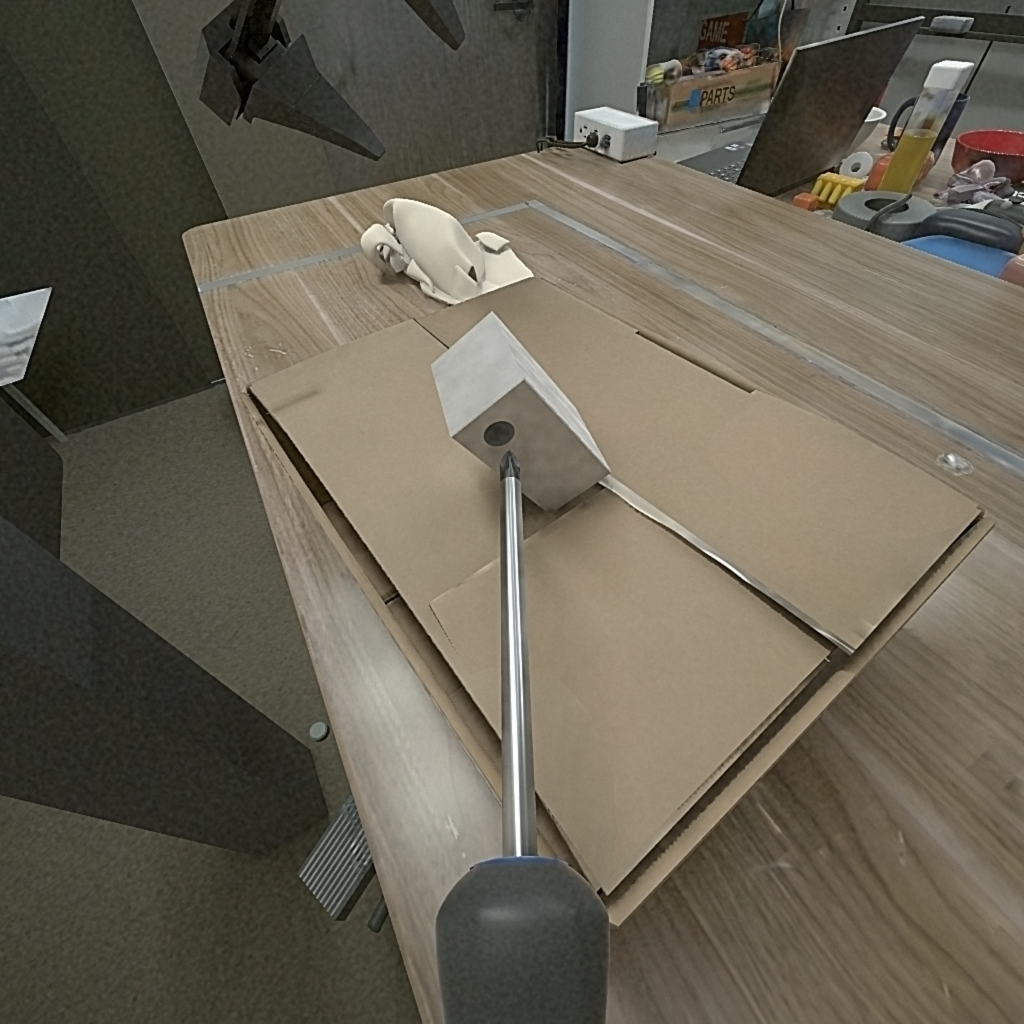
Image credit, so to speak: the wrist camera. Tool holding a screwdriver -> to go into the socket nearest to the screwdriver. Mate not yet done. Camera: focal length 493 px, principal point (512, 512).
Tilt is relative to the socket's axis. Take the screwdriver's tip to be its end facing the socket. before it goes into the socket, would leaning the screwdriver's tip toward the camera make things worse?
no

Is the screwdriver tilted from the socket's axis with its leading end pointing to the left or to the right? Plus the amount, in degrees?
13 deg right

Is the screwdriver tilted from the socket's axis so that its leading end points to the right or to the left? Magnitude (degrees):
13 deg right

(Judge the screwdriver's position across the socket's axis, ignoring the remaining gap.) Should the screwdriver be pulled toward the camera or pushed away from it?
pushed

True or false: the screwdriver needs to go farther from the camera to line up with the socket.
True

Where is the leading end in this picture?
(509, 451)

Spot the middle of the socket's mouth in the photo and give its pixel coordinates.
(499, 434)

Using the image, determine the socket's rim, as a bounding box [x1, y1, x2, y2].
[483, 420, 514, 446]

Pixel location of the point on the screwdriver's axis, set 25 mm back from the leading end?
(511, 513)

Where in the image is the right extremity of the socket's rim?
(514, 428)

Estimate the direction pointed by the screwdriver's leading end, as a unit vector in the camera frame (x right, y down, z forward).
[-0.02, -0.75, 0.66]

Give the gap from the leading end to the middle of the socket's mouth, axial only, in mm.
13

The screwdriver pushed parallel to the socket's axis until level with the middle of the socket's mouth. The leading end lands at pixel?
(499, 424)

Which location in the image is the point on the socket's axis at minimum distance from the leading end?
(509, 460)
